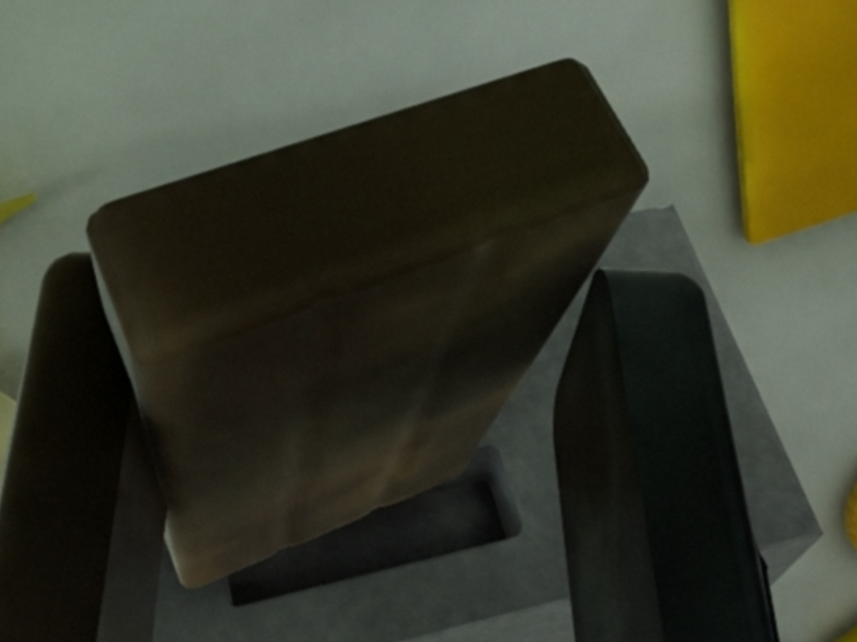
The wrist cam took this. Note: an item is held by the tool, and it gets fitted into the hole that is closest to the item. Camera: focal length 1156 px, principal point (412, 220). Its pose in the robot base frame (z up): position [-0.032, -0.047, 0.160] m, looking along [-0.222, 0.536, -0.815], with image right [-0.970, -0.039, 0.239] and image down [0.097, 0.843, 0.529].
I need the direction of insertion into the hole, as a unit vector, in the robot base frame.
[-0.11, 0.91, -0.40]
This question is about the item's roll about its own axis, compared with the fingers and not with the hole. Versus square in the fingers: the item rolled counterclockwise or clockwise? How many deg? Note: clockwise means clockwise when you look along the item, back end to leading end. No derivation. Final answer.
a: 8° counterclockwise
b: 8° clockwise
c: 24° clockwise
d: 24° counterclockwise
d
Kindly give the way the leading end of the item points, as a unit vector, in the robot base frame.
[-0.02, 0.86, -0.50]
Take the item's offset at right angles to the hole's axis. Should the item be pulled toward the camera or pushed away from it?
pulled
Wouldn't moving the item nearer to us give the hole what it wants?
Yes
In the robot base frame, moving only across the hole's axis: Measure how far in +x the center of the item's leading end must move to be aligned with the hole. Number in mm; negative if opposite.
-5.5
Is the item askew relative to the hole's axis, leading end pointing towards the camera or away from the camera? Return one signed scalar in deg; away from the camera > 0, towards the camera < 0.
6
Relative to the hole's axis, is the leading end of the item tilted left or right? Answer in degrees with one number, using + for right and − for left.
-6
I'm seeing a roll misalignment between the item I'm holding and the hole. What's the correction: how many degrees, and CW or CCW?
11° CW
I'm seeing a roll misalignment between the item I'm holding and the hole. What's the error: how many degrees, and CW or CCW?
11° CCW
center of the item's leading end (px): (312, 490)
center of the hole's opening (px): (367, 522)
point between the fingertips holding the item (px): (371, 337)
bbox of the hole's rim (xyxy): [210, 443, 525, 609]
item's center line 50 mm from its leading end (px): (354, 309)
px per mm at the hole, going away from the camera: 8.7
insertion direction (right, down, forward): [-0.03, 0.54, 0.84]
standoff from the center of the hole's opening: 7.1 mm
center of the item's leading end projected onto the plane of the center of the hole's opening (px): (315, 511)
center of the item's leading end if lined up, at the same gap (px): (367, 501)
